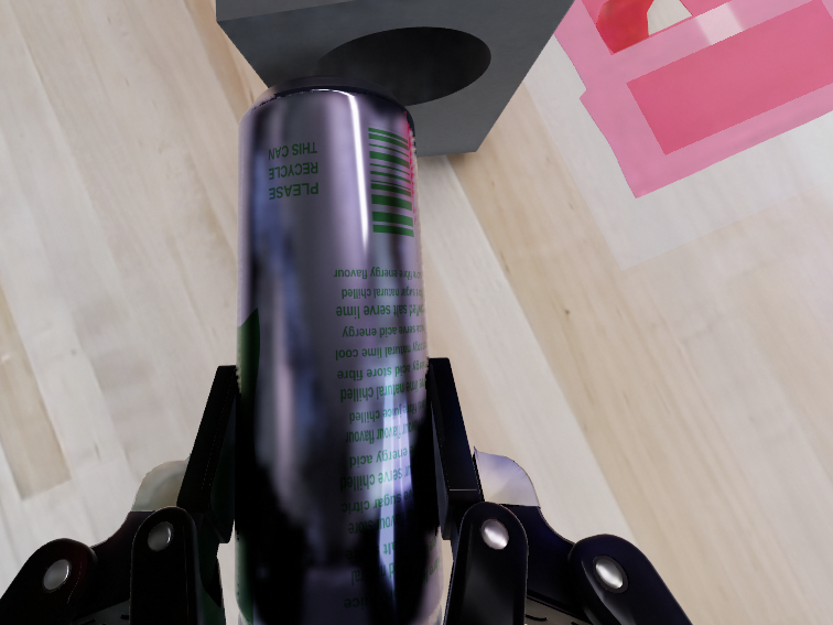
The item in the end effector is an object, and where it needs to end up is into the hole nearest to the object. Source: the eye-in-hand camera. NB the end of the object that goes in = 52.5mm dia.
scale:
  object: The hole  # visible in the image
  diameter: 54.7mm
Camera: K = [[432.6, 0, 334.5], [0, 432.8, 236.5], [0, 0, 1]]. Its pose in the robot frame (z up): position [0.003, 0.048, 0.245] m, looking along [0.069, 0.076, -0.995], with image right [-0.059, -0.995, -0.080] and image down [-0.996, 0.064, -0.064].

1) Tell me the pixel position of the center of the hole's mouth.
(397, 75)
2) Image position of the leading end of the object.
(325, 112)
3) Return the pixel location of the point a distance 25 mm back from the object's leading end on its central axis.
(328, 191)
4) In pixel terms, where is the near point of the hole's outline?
(404, 27)
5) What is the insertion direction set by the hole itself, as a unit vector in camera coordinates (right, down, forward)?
[-0.06, -1.00, 0.07]
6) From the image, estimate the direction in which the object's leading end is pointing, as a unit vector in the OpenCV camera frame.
[-0.03, -0.98, 0.17]
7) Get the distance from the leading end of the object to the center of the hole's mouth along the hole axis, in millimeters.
11
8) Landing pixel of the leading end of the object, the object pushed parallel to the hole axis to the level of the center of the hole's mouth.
(323, 78)
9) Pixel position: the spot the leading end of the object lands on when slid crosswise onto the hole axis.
(400, 109)
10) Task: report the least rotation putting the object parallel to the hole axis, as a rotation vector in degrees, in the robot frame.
[0, -6, 1]
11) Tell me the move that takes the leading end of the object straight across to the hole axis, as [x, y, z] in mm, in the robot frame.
[0.0, -22.7, -3.0]
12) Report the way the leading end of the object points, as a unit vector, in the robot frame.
[0.99, -0.02, -0.10]
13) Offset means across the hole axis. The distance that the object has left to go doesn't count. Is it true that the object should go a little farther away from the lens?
Yes
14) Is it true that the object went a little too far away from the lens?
No
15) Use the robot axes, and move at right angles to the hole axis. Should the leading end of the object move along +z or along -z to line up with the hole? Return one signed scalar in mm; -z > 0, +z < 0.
+3
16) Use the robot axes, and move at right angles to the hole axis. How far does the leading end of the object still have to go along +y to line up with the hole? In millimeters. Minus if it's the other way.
-23
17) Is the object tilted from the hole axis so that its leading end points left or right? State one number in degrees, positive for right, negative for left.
+1
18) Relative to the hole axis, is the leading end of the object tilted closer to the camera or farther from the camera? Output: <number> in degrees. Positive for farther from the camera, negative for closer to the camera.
+6
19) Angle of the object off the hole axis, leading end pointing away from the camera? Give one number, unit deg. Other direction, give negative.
+6
